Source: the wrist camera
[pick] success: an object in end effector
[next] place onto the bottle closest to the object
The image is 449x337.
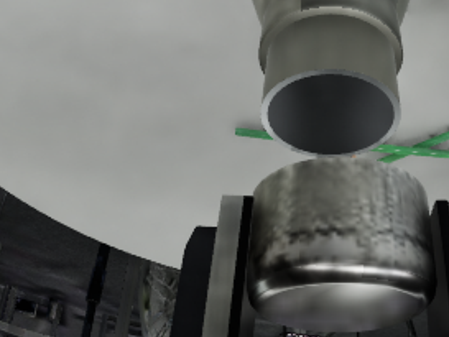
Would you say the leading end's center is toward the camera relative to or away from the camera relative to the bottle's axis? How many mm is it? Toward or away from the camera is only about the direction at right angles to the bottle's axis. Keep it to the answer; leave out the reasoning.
Away, 10.8 mm
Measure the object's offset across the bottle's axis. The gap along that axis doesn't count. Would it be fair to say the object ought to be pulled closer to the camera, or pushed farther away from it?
pulled
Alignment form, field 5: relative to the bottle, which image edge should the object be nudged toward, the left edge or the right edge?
Left edge
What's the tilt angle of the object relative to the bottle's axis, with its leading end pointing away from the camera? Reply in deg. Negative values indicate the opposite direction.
0.5
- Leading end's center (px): (339, 201)
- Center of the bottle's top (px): (330, 118)
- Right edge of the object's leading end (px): (425, 199)
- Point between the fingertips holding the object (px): (339, 216)
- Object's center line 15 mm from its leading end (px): (340, 261)
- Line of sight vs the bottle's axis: 51.0°
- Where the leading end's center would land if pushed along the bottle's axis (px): (338, 146)
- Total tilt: 0.5°
